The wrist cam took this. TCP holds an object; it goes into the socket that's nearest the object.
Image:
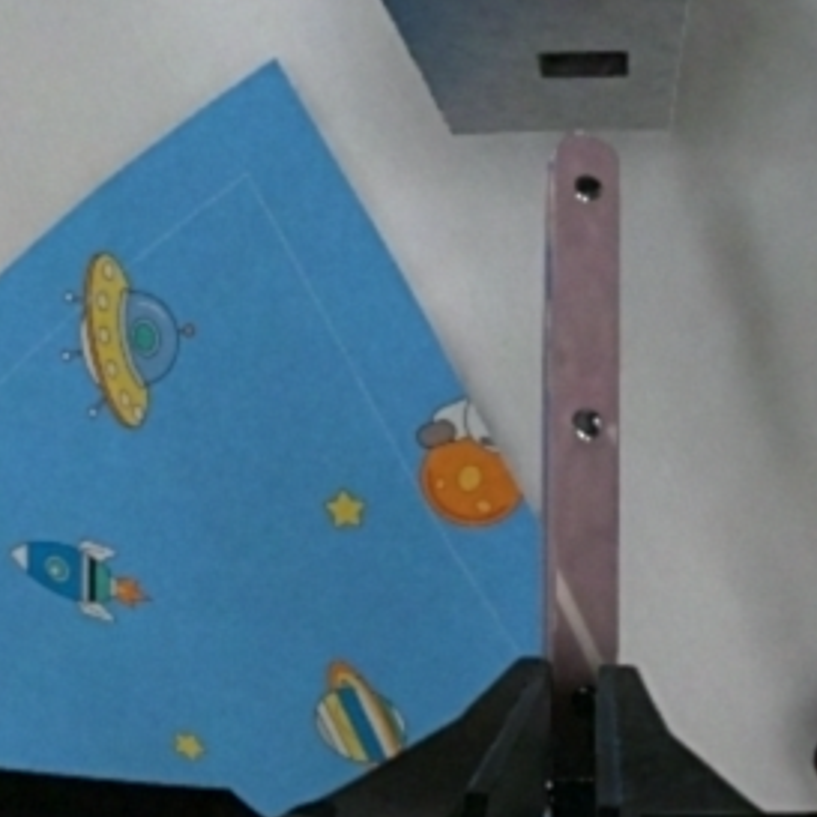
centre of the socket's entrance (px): [583, 65]
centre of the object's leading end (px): [583, 144]
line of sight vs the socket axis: 64 degrees
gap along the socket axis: 15.9 mm
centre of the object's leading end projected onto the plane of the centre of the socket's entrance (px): [583, 72]
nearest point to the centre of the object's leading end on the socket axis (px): [583, 138]
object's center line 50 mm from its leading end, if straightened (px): [582, 399]

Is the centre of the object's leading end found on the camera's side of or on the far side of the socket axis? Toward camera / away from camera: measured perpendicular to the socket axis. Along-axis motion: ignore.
far side

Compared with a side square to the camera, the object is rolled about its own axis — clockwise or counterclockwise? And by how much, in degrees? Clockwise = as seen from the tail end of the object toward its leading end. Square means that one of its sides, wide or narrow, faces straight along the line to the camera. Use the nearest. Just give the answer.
clockwise, 19 degrees

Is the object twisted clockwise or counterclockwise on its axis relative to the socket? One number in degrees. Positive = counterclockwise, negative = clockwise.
-21

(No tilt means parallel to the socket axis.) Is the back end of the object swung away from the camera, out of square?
No

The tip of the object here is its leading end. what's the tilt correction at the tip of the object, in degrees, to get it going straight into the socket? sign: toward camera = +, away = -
+12°

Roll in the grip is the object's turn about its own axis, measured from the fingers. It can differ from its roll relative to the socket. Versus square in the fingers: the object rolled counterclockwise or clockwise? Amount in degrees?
clockwise, 23 degrees
